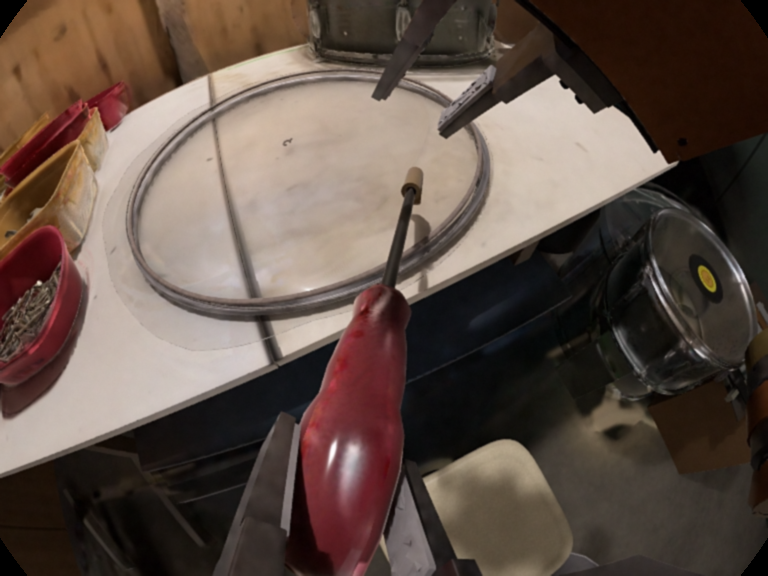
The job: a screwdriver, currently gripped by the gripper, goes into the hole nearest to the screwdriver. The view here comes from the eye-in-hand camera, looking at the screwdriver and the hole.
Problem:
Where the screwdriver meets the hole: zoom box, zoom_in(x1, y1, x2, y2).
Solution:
zoom_in(370, 150, 470, 250)
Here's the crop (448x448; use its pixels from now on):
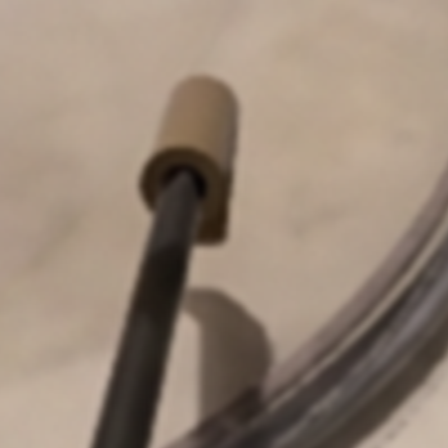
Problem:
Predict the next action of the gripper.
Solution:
Tilt the screwdriver's rear end 8.4° closer to the camera, pivoting on its leading end. Shift the screwdriver 2.0 mm farther from the camera. Then slide it straight in.
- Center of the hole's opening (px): (182, 187)
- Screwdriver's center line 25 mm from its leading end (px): (164, 266)
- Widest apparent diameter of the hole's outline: 49 px
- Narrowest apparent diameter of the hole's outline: 44 px
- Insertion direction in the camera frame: [0.16, -0.59, 0.79]
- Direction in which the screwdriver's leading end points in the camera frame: [0.18, -0.70, 0.69]
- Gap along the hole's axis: 1.0 mm
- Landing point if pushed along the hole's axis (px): (186, 174)
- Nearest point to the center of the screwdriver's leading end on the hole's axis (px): (182, 189)
